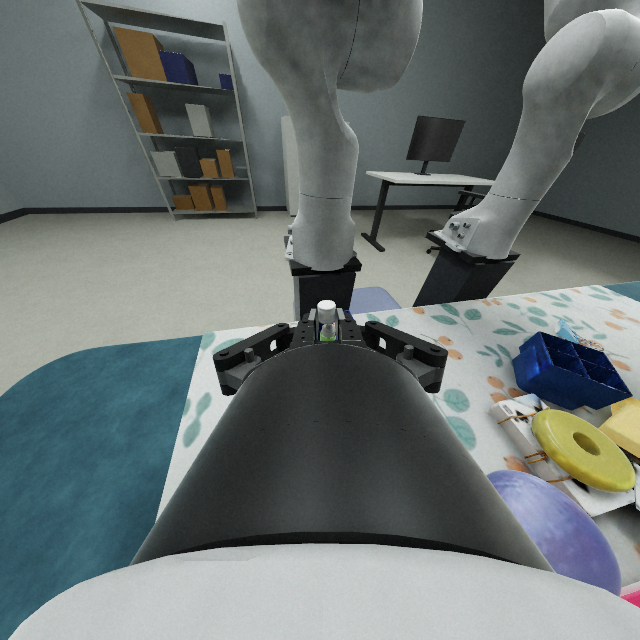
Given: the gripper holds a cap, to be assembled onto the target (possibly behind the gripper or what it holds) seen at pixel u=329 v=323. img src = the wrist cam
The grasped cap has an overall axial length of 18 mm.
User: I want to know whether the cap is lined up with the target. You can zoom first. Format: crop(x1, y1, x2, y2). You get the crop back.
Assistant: crop(270, 270, 370, 370)
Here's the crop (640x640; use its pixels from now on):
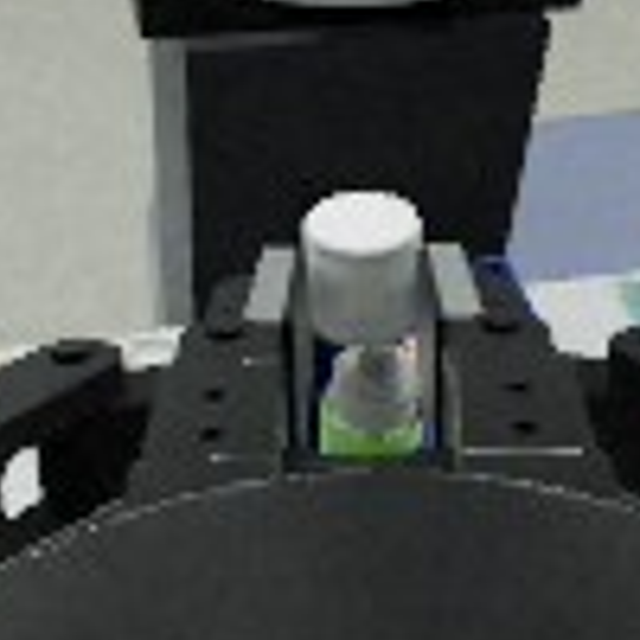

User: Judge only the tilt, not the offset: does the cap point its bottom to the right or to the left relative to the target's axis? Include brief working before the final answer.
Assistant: Bottom at (363, 317)
10 mm back along its center line: (362, 264)
If it were straight, that would be at (368, 270)
The difference has a component of 6.4 px to the left
At about 6.4 px/mm, that's 6.4 / 6.4 = 1.0 mm
Its top leans asin(1.0 / 10) = 6° that way, so its bottom points to the right
So: right

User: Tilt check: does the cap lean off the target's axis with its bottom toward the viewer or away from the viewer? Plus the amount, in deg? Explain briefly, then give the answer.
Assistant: If it were straight, the cap would be seen about 47° from end-on
It's seen about 55° from end-on
Its top leans 55 - 47 = 8° away from the viewer, so its bottom points toward the viewer
So: 8° toward

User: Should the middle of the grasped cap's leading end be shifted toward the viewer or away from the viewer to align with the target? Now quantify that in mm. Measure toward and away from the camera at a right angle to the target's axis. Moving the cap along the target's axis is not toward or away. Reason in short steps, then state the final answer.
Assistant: Bottom at (363, 317), target at (381, 345)
Gap along the axis ≈ 7.9 mm
Pushed straight on, it lands at (360, 351)
Its miss has a component of 9.1 px toward the viewer
Scale that way ≈ 4.18 px/mm
Offset = 9.1 / 4.18 = 2.2 mm
So: 2.2 mm away

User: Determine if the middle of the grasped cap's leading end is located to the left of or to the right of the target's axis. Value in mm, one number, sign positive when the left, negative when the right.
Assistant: 3.3

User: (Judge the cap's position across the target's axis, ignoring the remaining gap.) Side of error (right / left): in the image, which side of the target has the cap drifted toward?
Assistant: Left

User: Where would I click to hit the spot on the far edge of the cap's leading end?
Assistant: (368, 286)

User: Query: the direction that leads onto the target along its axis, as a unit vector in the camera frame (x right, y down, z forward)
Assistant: [-0.05, 0.73, 0.68]

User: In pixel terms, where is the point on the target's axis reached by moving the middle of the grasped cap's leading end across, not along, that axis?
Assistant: (385, 310)
